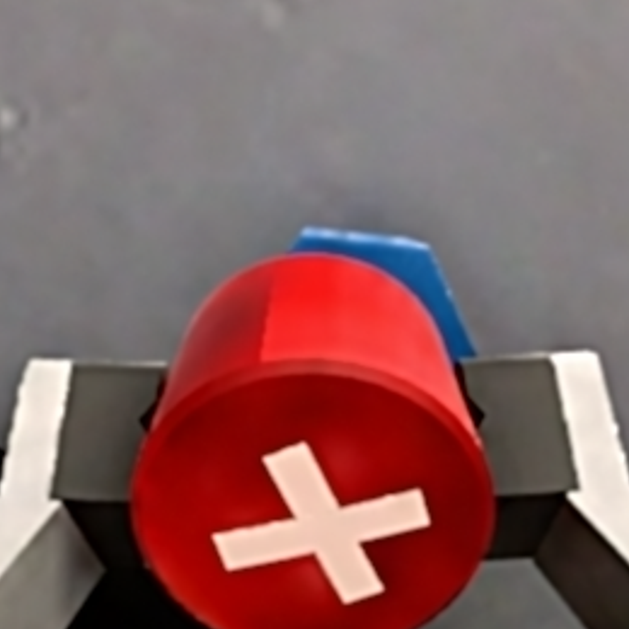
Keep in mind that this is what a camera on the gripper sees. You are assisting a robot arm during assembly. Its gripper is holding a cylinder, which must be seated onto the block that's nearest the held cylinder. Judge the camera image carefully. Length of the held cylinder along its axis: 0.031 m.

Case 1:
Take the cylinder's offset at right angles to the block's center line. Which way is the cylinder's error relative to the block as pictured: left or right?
Left
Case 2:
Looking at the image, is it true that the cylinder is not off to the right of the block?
Yes
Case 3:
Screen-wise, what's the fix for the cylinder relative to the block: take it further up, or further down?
Take it further up on the screen.
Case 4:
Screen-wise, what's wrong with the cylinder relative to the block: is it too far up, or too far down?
It's too far down on the screen.
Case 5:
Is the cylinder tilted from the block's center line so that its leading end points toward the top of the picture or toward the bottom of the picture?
up
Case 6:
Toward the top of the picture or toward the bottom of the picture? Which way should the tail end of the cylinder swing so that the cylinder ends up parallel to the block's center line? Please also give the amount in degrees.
12.7° up
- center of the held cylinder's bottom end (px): (313, 380)
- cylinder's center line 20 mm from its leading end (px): (312, 465)
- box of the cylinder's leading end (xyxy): [179, 252, 445, 493]
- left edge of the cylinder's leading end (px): (180, 378)
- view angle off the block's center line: 9.8°
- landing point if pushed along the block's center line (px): (313, 362)
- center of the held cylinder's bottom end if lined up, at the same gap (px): (358, 367)
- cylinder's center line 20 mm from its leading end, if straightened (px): (311, 422)
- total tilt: 12.7°
